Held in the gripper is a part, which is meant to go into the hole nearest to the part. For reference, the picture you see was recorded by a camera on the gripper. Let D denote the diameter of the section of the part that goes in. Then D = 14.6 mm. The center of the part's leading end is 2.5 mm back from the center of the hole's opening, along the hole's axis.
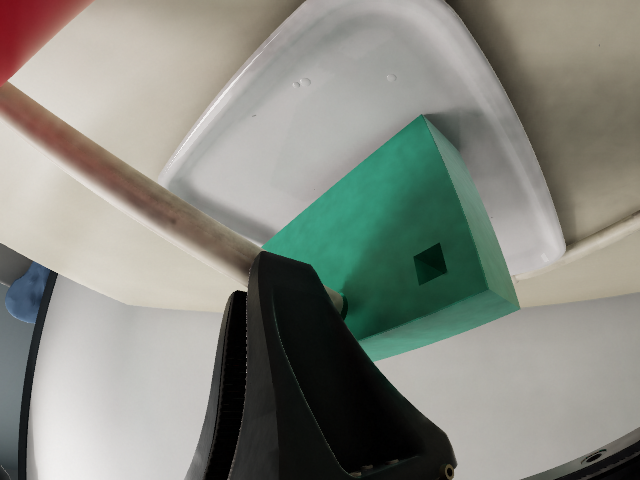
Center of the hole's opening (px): (334,310)
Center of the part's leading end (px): (334,312)
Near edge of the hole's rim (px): (346,314)
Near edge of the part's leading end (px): (342,314)
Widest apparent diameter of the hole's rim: 38 px
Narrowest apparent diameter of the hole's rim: 24 px
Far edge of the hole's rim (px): (323,307)
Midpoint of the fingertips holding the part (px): (272,290)
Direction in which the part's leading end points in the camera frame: [0.81, 0.51, 0.30]
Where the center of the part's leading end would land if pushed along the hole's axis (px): (339,313)
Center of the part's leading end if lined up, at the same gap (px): (329,309)

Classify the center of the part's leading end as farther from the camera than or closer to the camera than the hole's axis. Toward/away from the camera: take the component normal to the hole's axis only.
Closer

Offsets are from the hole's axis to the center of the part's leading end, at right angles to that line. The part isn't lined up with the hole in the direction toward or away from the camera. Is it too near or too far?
Too near

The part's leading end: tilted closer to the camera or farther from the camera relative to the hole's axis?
Closer

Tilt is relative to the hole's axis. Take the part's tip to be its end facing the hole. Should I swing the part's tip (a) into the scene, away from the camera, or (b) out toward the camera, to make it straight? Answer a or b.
a

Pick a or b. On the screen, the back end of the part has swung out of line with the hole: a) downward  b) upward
b
